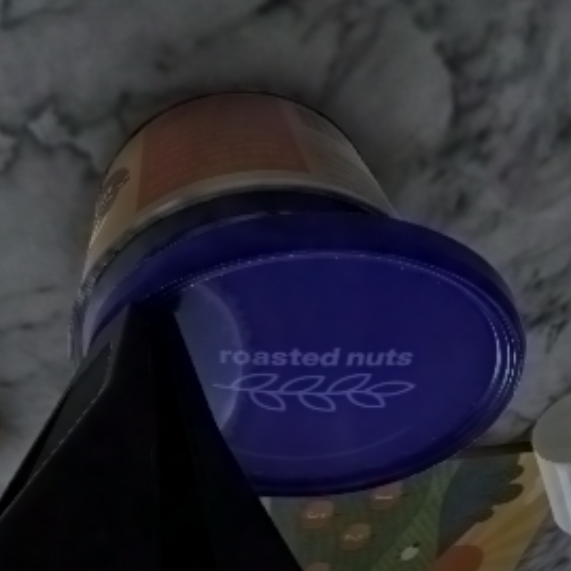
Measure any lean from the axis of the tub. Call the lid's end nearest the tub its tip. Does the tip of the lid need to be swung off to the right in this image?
No.
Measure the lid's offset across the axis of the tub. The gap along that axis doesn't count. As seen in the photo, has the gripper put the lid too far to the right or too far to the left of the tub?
It has put it too far to the right.
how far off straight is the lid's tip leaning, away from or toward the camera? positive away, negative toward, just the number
-10.2°
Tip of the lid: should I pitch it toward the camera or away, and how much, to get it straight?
Away, 10.2°
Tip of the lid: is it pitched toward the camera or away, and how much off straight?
Toward, 10.2°
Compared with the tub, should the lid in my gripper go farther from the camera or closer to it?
It should go farther from the camera.
